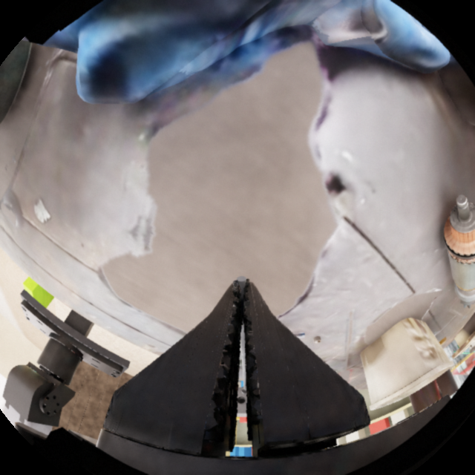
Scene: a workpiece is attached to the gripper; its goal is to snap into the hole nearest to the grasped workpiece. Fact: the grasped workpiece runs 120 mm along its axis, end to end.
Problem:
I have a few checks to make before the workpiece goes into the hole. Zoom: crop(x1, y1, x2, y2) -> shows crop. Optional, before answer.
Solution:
crop(210, 370, 310, 470)
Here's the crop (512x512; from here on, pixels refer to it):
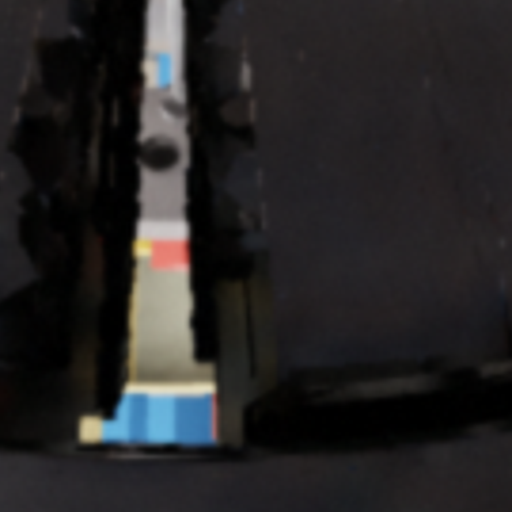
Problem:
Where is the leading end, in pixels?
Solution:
(185,107)
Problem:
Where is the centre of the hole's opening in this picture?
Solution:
(159,153)
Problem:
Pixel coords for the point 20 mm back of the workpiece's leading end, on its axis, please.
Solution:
(181,60)
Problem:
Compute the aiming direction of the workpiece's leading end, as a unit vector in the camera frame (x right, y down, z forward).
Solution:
[0.06, 0.91, 0.40]
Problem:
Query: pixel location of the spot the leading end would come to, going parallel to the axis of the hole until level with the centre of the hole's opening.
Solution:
(191,161)
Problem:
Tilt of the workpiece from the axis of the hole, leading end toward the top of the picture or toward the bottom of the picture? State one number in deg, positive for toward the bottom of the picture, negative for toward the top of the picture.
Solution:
7
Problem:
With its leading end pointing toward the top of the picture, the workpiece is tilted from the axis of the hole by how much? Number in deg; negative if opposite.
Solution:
-7
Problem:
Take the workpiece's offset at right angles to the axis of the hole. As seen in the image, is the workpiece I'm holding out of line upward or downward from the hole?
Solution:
downward
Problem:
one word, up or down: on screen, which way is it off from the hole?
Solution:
down
